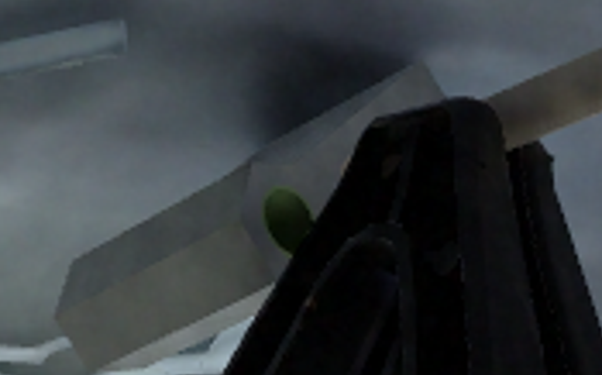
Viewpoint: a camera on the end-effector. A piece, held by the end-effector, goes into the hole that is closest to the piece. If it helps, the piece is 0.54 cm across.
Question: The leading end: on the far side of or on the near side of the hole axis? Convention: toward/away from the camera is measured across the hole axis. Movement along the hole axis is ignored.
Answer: near side

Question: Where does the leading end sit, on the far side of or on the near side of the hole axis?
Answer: near side

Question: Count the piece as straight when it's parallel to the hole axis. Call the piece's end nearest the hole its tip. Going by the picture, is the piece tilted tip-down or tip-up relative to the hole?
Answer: tip-up

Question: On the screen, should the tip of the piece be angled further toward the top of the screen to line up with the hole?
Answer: No
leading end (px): (357, 183)
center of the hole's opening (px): (289, 221)
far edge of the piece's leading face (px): (372, 175)
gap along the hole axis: 12.6 mm
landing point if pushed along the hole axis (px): (270, 228)
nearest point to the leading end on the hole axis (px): (376, 177)
